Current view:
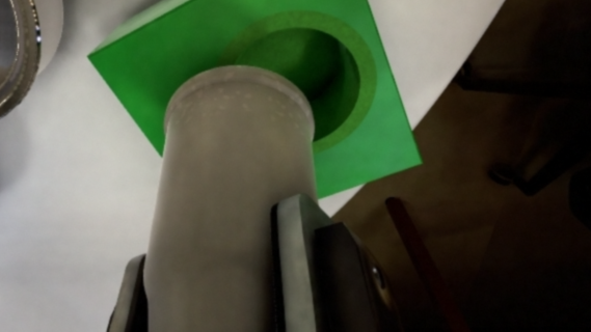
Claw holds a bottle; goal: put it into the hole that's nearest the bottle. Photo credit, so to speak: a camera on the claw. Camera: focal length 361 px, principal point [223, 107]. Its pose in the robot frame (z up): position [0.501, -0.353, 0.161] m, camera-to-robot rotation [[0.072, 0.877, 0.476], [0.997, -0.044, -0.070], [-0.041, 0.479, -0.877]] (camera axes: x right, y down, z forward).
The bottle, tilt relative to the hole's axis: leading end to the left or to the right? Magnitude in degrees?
Right, 3°

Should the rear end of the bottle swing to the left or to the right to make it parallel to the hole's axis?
Right

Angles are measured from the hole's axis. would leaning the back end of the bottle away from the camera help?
no

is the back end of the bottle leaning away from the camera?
yes

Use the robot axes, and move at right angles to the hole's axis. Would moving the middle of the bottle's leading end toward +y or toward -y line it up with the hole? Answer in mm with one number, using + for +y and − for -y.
19.3

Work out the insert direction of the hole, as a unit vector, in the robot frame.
[0.00, 0.00, -1.00]

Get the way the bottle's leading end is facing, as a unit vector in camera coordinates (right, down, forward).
[0.05, -0.66, 0.75]

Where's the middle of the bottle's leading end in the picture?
[238, 123]

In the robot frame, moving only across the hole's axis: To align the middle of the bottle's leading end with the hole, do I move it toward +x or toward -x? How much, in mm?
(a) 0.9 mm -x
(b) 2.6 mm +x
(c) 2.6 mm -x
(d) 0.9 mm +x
a

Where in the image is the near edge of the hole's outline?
[286, 28]

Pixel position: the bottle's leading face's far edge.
[249, 169]

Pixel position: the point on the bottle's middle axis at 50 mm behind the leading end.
[233, 286]

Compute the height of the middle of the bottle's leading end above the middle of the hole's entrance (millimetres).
19.0 mm

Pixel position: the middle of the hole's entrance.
[292, 91]

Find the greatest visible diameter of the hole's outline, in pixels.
134 px

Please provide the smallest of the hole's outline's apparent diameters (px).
117 px
